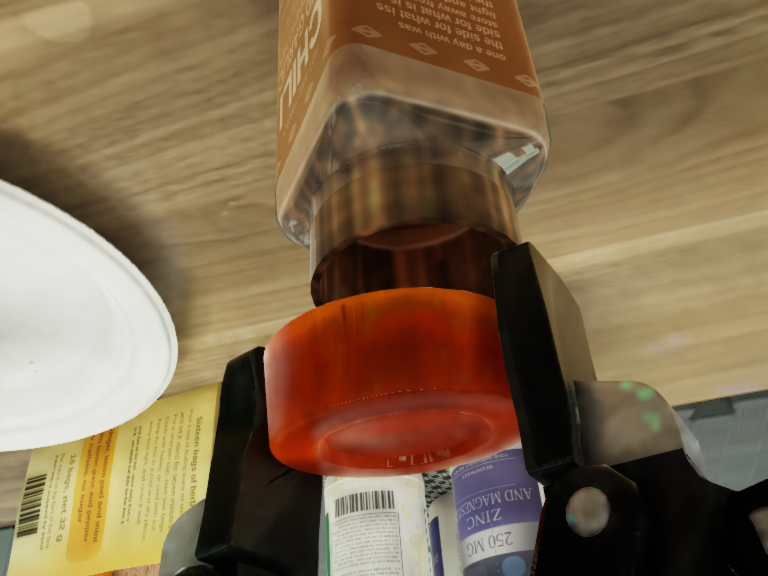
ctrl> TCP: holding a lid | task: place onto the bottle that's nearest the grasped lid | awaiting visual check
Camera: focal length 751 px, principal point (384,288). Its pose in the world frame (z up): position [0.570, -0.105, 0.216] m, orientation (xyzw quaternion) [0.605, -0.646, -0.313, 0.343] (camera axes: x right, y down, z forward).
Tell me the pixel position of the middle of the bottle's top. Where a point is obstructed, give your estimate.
(419,287)
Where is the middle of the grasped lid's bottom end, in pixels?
(394,350)
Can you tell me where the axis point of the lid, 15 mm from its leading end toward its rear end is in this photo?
(404,434)
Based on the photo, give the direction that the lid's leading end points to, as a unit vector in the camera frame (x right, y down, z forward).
[-0.10, -0.87, 0.48]
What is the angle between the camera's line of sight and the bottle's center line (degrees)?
56°
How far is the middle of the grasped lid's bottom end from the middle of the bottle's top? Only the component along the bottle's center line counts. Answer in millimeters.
8.3 mm
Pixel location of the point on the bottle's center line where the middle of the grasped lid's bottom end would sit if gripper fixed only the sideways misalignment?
(424,328)
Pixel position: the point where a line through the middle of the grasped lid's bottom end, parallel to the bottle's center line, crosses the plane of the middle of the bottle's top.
(391,310)
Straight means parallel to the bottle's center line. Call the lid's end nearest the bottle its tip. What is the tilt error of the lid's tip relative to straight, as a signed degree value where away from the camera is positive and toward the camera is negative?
-6°
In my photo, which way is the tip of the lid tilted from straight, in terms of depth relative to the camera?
Toward the camera
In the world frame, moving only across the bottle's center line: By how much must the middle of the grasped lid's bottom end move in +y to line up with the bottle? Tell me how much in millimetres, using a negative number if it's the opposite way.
-5.0
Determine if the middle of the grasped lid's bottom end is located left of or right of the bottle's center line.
left
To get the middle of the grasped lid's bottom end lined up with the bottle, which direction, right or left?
right
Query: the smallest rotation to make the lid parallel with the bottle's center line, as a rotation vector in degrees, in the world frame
[-2, 6, 0]
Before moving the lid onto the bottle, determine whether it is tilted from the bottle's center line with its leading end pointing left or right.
left
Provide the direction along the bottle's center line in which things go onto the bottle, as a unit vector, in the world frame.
[0.00, 0.00, -1.00]
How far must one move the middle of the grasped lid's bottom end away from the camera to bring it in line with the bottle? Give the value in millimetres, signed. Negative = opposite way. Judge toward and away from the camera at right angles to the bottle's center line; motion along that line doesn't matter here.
-6.2
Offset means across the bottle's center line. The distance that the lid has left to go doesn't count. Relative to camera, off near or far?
Far
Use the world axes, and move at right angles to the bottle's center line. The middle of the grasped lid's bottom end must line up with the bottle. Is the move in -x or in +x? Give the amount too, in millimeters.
+x, 6.4 mm
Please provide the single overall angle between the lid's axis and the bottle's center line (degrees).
6°
